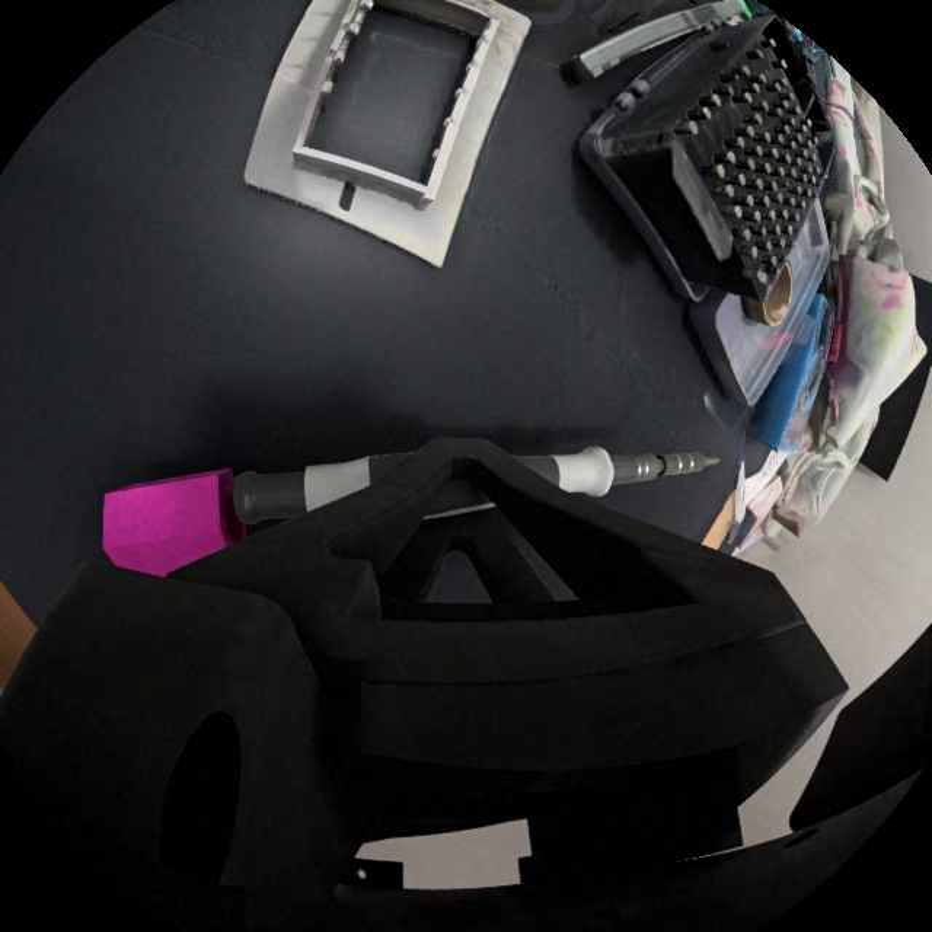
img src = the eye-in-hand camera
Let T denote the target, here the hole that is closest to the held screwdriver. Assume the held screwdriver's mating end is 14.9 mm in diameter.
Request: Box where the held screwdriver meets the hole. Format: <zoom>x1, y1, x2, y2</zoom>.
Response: <zoom>180, 380, 380, 580</zoom>
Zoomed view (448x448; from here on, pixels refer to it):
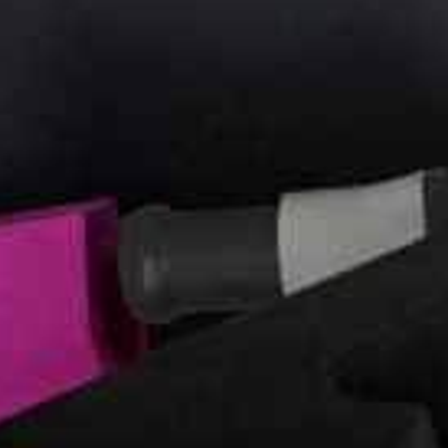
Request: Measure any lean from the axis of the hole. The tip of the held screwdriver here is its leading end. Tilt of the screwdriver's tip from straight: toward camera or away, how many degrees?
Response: Away, 5°
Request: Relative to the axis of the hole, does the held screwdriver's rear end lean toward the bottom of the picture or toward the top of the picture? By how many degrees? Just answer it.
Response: down, 5 deg
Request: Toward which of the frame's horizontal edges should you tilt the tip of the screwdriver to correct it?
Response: Toward the bottom edge
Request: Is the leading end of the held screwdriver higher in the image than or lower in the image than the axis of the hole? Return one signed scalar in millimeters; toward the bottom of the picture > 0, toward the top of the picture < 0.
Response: -4.7
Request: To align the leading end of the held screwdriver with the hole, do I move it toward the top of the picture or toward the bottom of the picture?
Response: down
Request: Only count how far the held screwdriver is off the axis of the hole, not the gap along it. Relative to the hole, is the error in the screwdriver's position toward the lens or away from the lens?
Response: Toward the lens
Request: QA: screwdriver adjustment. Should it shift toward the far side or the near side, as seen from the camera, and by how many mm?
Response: Far side, 7.5 mm
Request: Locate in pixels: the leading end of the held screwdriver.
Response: [135, 264]
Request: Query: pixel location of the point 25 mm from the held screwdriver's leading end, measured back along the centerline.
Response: [345, 251]
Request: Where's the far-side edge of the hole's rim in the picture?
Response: [135, 303]
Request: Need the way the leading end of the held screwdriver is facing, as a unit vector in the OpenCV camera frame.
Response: [-0.96, 0.07, -0.26]
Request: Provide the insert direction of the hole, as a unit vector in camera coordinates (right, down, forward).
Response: [-0.93, 0.14, -0.34]
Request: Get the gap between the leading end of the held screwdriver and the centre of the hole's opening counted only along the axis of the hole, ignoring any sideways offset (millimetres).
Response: 4.9 mm
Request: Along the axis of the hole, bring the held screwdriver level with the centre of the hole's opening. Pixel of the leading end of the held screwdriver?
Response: [96, 270]
